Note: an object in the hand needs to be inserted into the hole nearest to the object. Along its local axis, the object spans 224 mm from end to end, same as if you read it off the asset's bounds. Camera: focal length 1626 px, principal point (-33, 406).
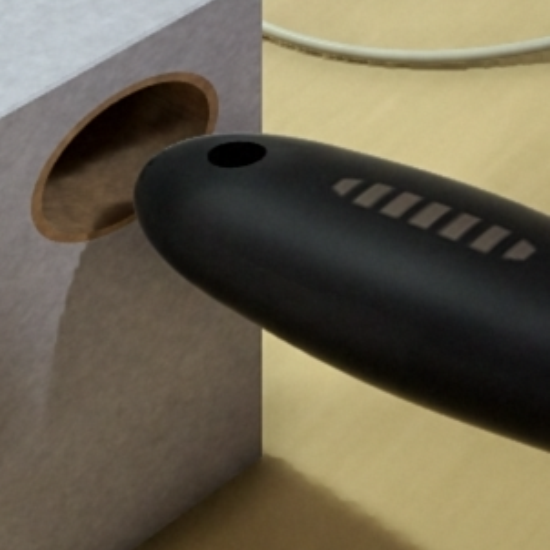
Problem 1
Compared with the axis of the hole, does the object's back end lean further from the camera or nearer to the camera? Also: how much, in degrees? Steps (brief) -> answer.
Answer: If it were straight, the object would be seen about 52° from end-on
It's seen about 54° from end-on
Its back end leans 54 - 52 = 2° further from the camera, so its leading end points nearer to the camera
Final answer: further, 2°
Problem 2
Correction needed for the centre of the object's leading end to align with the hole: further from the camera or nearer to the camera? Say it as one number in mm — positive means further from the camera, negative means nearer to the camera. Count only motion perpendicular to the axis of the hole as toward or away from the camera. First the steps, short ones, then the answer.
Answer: Leading end at (150, 169), hole at (127, 157)
Gap along the axis ≈ 3.7 mm
Pushed straight in, it lands at (130, 158)
Its miss has a component of 2.7 px further from the camera
Scale that way ≈ 4.85 px/mm
Offset = 2.7 / 4.85 = 0.6 mm
Final answer: -0.6
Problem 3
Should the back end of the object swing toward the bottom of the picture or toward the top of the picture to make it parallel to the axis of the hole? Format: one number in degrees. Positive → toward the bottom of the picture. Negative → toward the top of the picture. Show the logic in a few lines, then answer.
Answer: Leading end at (150, 169)
50 mm back along its center line: (497, 311)
If it were straight, that would be at (468, 349)
The difference has a component of 47.3 px toward the top of the picture
At about 9.42 px/mm, that's 47.3 / 9.42 = 5.0 mm
Its back end leans asin(5.0 / 50) = 6° that way, so its leading end points toward the bottom of the picture
Final answer: 6
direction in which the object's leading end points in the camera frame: [-0.68, -0.40, 0.61]
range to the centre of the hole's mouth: 21.2 cm
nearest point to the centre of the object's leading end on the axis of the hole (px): (147, 169)
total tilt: 6°
